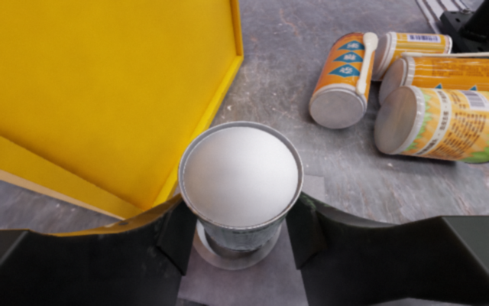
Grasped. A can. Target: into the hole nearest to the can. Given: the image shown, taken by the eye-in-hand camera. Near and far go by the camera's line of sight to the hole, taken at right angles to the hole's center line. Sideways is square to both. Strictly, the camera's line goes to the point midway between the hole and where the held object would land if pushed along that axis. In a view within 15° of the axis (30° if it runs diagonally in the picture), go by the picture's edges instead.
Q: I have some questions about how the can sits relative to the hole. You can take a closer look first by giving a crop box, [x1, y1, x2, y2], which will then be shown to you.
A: [170, 130, 340, 300]
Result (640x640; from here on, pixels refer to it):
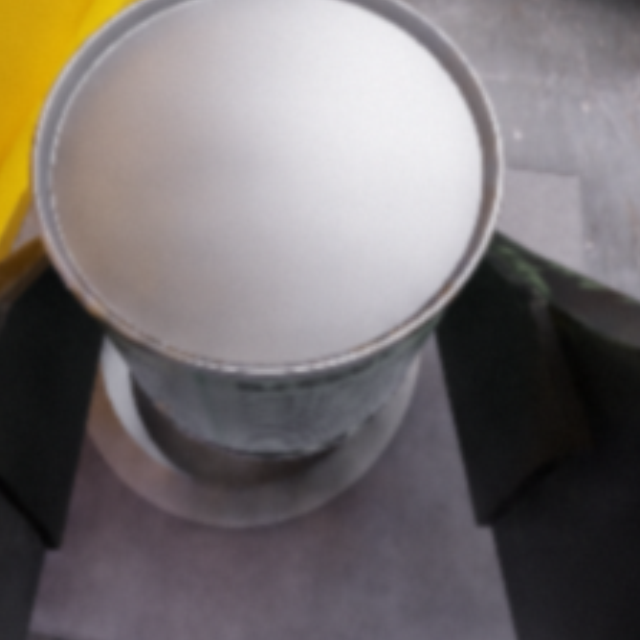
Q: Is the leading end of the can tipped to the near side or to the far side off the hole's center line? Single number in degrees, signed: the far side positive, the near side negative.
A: -0.4
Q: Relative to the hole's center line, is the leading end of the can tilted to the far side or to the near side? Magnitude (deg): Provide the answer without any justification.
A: 0.4 deg to the near side
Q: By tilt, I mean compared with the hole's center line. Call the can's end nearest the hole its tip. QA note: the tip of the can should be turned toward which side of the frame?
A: Right
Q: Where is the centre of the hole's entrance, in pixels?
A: (243, 317)
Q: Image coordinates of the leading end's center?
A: (270, 289)
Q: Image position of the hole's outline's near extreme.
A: (301, 472)
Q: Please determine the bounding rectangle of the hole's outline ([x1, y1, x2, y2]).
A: [100, 185, 390, 486]
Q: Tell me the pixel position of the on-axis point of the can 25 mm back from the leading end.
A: (269, 243)
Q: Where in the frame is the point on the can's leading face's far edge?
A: (220, 168)
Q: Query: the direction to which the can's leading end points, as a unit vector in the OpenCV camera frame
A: [-0.01, 0.60, 0.80]
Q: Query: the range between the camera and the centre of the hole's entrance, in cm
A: 17.4 cm
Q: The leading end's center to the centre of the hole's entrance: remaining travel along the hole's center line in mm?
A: 18.4 mm
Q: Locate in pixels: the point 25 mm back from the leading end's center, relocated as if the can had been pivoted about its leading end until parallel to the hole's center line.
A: (258, 249)
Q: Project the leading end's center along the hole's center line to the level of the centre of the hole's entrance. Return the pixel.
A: (278, 313)
